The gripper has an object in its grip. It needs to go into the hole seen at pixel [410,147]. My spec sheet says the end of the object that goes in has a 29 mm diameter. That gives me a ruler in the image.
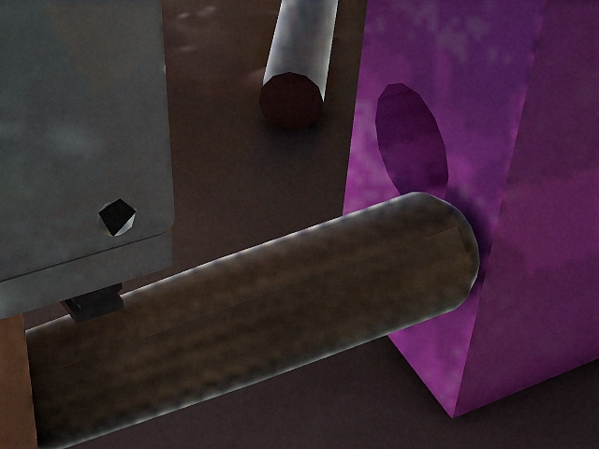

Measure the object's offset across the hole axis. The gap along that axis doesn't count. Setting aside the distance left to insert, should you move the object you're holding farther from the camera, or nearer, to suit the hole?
Farther
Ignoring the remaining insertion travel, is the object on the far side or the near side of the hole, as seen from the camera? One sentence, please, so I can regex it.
It is on the near side.
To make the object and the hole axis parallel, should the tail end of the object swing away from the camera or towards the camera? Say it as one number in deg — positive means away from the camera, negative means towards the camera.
1
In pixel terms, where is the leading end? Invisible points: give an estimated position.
(454, 243)
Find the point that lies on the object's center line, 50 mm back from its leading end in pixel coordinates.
(266, 310)
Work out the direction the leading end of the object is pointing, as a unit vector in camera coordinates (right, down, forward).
[0.87, -0.29, 0.40]
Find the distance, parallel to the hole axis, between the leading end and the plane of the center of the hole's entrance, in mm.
3.7 mm
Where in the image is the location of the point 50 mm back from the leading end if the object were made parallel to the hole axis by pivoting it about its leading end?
(264, 309)
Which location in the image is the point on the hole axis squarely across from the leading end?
(397, 151)
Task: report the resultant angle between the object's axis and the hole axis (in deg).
1°
